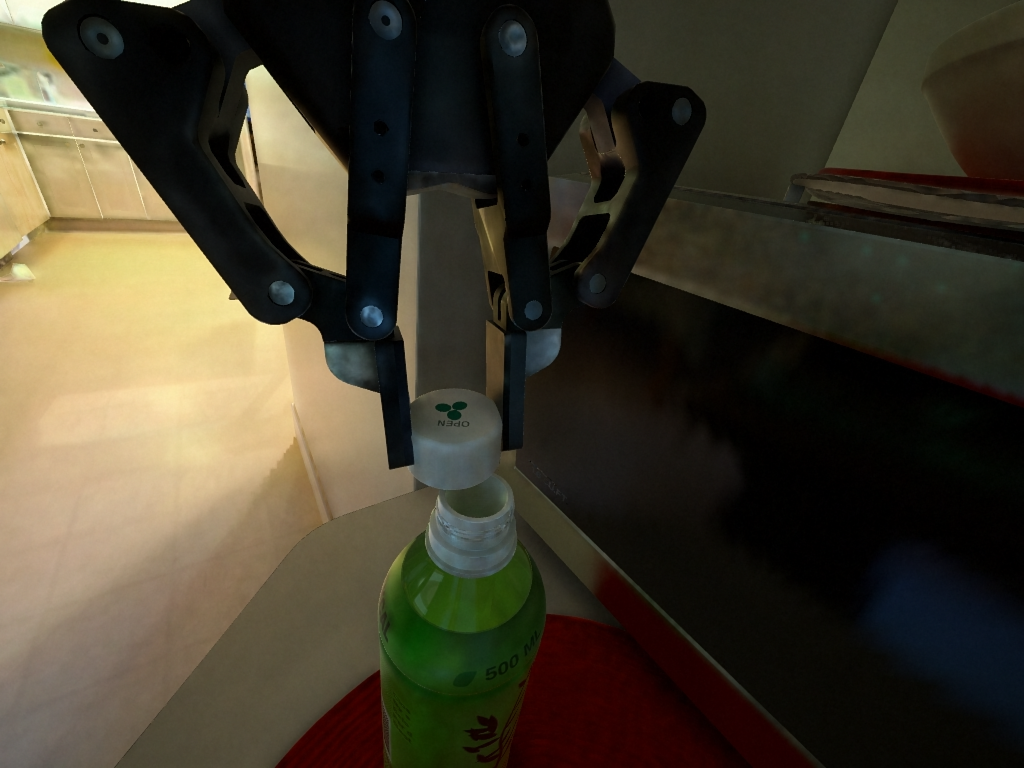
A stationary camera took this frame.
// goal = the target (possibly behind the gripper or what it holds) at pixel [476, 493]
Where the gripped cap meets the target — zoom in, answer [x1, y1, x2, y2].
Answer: [320, 360, 520, 560]
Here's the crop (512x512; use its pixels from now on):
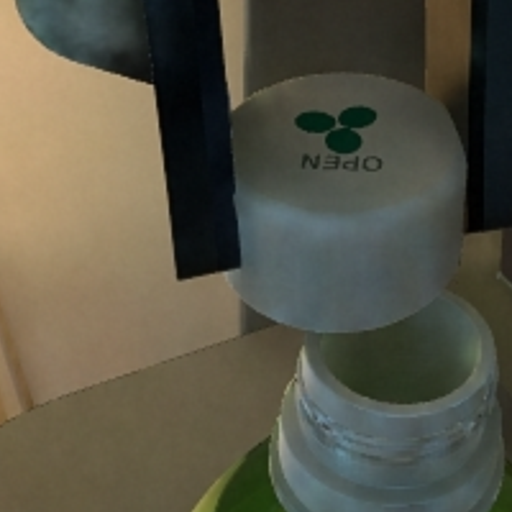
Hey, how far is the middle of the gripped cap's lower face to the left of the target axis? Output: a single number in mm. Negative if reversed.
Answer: 8.6
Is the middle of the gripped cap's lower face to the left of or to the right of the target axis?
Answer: Left
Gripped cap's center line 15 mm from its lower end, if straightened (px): [349, 149]
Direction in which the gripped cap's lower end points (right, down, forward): [-0.08, 0.84, 0.53]
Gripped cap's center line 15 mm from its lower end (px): [342, 153]
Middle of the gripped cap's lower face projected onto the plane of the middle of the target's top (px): [336, 321]
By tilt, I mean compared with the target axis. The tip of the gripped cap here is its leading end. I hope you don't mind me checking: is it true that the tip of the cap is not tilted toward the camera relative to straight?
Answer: Yes
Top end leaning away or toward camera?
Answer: toward
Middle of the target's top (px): [401, 341]
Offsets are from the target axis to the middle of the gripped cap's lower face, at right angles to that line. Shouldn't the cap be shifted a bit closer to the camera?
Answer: Yes
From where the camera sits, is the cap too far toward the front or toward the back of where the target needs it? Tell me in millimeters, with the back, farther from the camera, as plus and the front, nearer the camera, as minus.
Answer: +2.8 mm
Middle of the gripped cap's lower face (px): [342, 247]
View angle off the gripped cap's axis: 47°
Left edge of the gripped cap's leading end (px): [221, 242]
